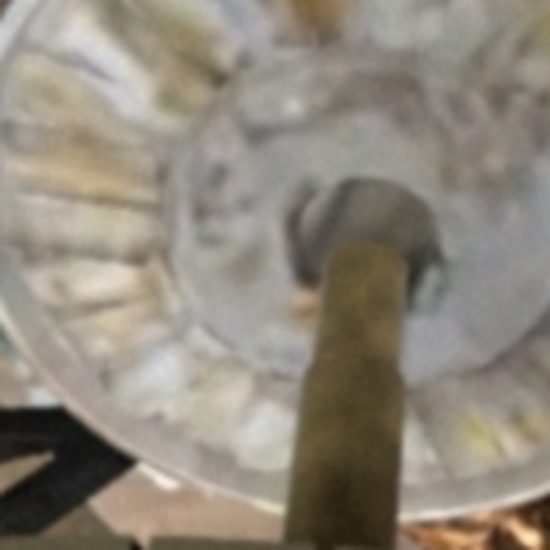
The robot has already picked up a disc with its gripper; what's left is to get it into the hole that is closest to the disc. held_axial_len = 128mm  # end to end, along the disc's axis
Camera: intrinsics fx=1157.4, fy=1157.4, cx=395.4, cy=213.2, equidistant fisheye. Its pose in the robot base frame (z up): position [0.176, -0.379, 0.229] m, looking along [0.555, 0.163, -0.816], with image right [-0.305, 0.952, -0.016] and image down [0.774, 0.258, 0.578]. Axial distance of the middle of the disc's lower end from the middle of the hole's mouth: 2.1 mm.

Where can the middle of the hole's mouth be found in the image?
(367, 245)

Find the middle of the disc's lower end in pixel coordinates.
(365, 267)

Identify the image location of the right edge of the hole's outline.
(447, 250)

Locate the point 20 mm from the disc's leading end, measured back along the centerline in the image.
(355, 372)

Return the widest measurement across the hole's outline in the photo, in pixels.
160

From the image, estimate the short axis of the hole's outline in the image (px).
128

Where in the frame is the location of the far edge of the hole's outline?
(363, 307)

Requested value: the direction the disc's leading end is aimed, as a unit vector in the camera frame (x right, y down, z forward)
[0.06, -0.74, 0.67]

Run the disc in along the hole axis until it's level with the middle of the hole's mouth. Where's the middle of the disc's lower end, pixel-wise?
(365, 259)

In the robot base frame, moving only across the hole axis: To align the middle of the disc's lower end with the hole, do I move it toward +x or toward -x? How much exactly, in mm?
3 mm -x

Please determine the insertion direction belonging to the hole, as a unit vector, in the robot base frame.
[0.00, 0.00, -1.00]

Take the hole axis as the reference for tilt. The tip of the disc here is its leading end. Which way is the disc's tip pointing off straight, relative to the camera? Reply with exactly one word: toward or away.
toward

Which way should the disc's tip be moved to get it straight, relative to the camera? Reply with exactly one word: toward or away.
away

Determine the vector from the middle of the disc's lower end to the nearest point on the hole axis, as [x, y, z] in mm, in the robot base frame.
[-2.6, -0.5, 0.0]

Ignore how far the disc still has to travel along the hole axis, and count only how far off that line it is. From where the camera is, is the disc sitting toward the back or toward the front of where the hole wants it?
back

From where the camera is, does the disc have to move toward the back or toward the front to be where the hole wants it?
front

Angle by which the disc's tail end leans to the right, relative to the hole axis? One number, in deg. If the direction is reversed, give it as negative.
-2

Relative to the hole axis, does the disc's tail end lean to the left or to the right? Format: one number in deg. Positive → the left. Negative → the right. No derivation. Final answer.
2
